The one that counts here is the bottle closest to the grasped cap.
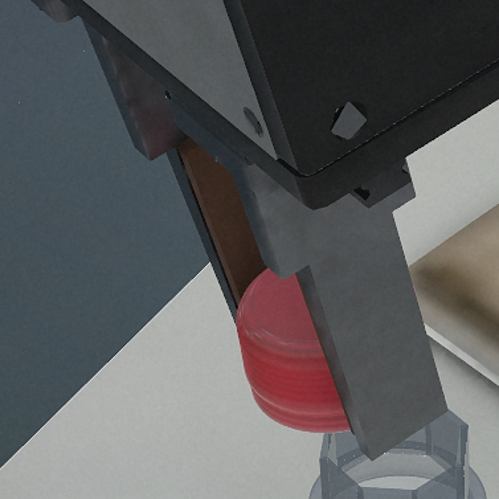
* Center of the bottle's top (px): [394, 442]
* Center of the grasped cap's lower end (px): [339, 372]
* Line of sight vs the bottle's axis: 45°
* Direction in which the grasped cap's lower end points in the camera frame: [0.18, 0.79, 0.58]
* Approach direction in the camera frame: [0.06, 0.78, 0.62]
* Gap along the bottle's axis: 6.1 mm
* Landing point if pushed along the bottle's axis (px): [341, 397]
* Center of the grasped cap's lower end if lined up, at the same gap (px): [392, 417]
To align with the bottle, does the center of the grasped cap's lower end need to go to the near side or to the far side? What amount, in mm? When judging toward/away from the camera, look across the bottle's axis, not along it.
Near side, 11.9 mm
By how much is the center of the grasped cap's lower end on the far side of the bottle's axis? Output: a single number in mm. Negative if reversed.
11.9
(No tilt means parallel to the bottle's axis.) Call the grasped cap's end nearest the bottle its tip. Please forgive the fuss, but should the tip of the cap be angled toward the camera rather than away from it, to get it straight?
No
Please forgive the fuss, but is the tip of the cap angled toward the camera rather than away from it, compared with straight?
Yes
